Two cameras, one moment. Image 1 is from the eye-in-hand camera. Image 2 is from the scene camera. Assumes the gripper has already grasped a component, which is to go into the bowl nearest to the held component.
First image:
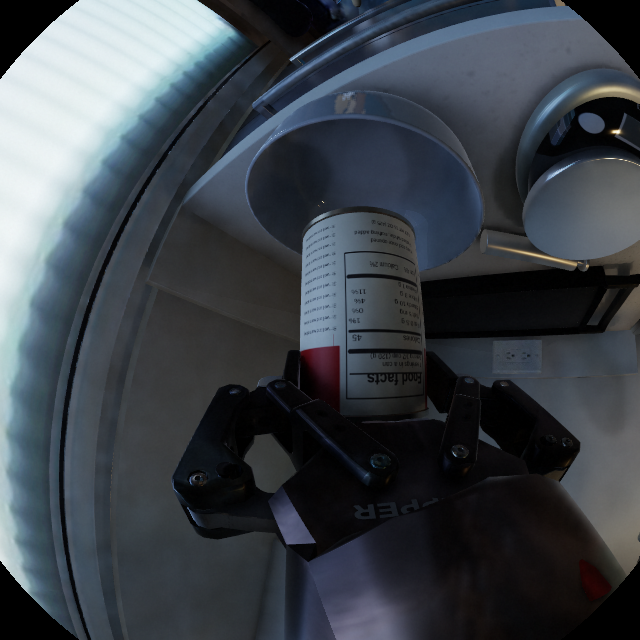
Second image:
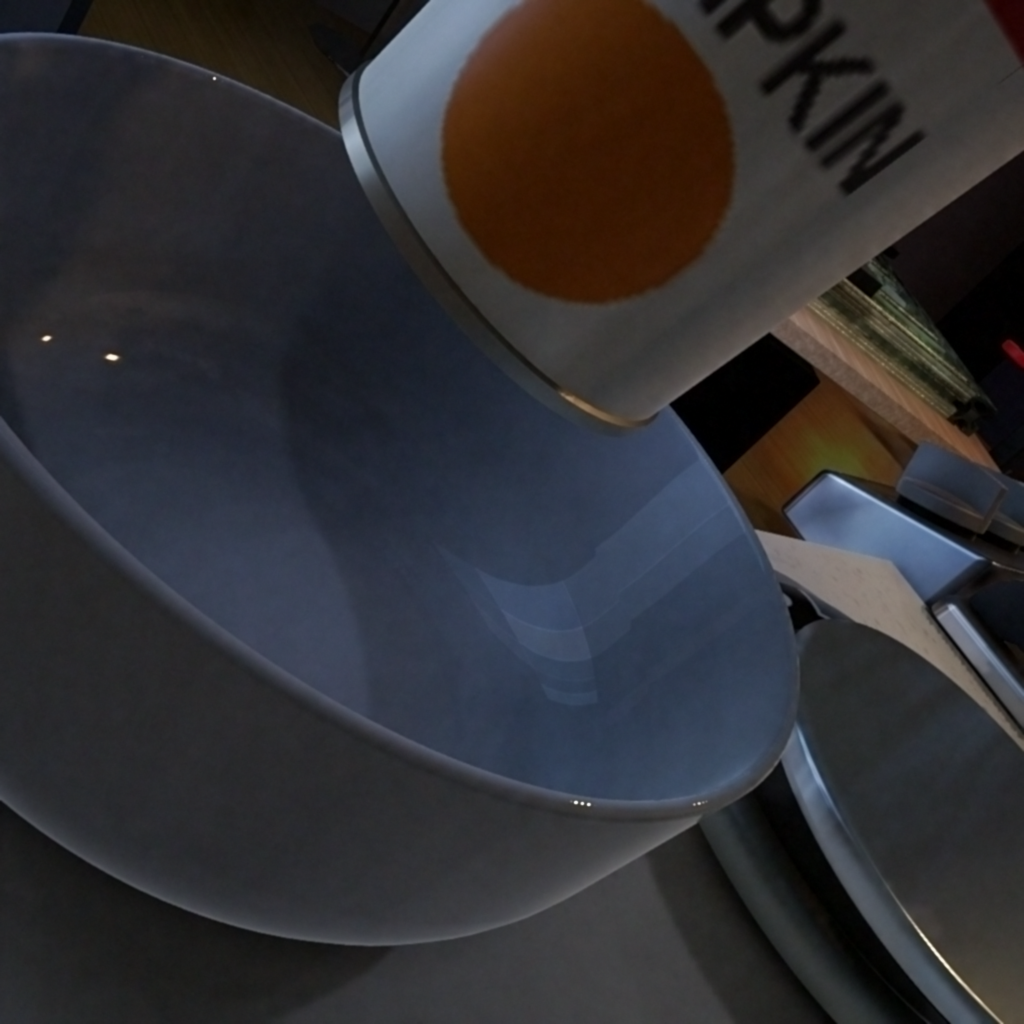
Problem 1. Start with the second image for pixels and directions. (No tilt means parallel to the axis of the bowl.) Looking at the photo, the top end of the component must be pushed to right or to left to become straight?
left

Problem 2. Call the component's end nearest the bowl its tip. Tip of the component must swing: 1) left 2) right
2

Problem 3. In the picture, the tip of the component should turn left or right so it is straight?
right

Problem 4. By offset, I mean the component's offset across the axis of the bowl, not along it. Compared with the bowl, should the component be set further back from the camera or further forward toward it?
Further forward

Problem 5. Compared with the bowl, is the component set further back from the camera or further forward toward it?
Further back

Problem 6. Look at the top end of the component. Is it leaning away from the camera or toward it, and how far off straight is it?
Toward the camera, 2.5 degrees

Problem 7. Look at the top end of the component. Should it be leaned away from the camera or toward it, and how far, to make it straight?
Away from the camera, 2.5 degrees

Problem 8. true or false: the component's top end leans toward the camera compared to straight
true
